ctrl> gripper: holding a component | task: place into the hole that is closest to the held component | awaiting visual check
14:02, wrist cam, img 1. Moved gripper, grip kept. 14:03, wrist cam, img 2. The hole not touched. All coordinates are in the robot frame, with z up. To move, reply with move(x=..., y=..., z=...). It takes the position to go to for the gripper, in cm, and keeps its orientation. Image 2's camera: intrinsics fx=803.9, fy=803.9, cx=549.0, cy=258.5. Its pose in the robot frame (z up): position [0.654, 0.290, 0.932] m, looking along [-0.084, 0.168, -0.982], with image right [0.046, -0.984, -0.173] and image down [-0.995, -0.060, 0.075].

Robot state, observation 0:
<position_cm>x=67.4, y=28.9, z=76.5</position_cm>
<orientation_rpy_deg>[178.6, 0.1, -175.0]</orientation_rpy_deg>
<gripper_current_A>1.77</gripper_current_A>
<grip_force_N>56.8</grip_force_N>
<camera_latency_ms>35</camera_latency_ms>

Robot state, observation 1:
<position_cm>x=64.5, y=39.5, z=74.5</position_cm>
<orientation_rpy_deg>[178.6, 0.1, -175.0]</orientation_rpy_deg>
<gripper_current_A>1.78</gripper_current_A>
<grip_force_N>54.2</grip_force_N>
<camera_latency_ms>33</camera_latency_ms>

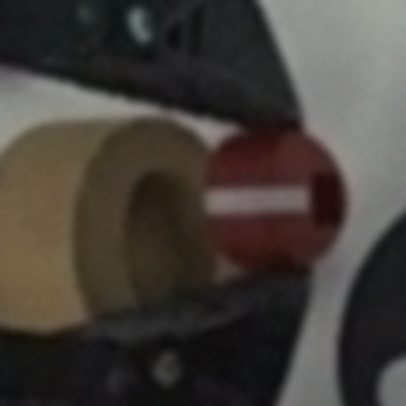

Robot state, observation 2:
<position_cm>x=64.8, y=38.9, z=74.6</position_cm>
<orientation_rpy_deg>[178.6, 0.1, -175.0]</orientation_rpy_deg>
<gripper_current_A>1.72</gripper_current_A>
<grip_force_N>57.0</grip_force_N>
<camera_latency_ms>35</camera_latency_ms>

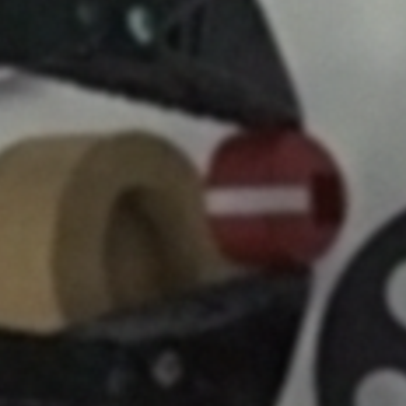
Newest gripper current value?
1.72 A

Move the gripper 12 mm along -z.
move(x=64.8, y=38.9, z=73.4)
